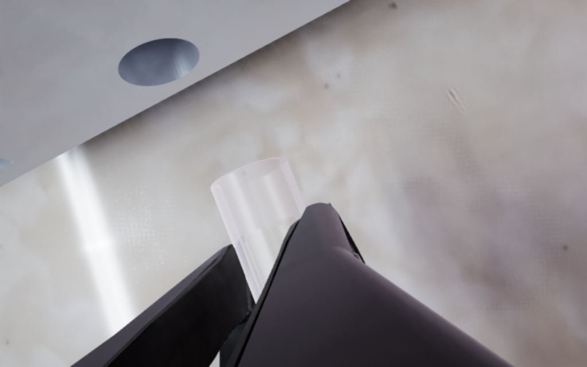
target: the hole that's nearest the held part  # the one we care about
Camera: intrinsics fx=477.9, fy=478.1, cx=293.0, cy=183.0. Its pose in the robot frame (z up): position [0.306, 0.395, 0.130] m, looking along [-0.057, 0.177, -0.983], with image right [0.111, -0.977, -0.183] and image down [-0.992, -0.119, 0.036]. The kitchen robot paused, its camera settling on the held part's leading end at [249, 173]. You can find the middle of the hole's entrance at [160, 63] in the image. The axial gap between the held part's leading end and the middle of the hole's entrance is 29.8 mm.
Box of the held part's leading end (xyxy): [210, 156, 286, 189]
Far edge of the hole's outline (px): [168, 82]
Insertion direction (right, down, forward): [-0.35, -0.91, 0.23]
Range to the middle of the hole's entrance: 10.5 cm
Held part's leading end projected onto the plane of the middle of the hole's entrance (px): [200, 39]
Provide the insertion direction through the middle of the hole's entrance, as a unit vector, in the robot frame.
[0.85, 0.49, -0.20]
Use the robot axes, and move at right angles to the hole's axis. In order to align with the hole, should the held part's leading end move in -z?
Yes
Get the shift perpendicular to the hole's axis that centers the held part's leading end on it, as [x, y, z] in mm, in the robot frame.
[-5.2, 8.6, -1.0]
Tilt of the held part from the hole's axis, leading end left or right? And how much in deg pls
Left, 1°
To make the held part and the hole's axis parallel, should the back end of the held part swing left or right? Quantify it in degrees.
Left, 1°
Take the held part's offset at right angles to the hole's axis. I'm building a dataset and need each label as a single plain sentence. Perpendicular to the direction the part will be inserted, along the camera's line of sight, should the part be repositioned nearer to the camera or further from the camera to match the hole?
It should be repositioned further from the camera.
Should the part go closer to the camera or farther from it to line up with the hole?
Farther
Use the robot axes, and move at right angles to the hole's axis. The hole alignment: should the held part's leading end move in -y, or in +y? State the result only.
+y
